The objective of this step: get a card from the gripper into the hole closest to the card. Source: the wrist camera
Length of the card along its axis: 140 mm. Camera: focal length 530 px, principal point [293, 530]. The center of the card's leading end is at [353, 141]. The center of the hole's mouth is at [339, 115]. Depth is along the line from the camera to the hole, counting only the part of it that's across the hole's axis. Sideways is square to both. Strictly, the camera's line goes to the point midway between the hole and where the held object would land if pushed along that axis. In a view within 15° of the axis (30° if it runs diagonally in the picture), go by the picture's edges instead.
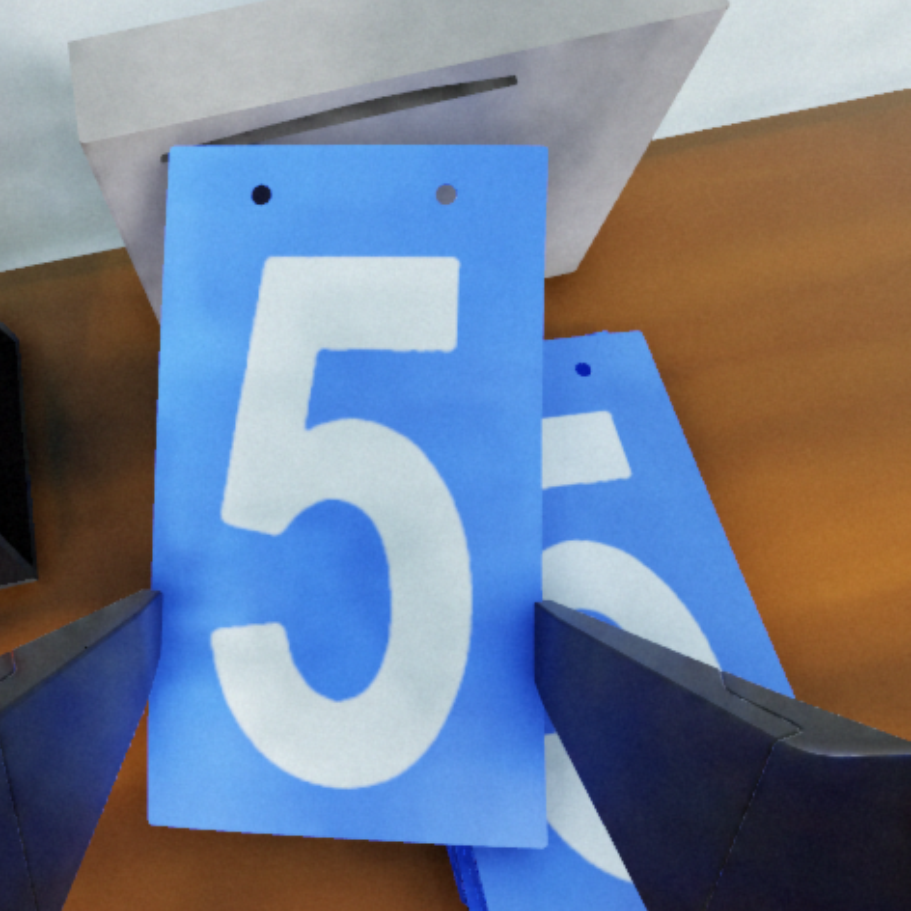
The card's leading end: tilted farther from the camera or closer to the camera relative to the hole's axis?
closer

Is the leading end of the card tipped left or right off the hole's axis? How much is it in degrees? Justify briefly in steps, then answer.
Leading end at [353, 141]
50 mm back along its center line: [350, 379]
If it were straight, that would be at [422, 338]
The difference has a component of 83.9 px left
At about 5.46 px/mm, that's 83.9 / 5.46 = 15.4 mm
Its tail end leans asin(15.4 / 50) = 18° that way, so its leading end points right
Answer: 18° right

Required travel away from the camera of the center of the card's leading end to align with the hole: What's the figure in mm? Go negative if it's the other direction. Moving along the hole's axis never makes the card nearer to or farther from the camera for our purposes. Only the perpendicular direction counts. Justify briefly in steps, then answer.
Leading end at [353, 141], hole at [339, 115]
Gap along the axis ≈ 12.9 mm
Pushed straight in, it lands at [339, 99]
Its miss has a component of 13.6 px closer to the camera
Scale that way ≈ 4.5 px/mm
Offset = 13.6 / 4.5 = 3.0 mm
Answer: 3.0
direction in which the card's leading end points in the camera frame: [0.02, -1.00, 0.05]
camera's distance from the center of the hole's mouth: 14.9 cm
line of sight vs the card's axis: 51°
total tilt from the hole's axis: 20°
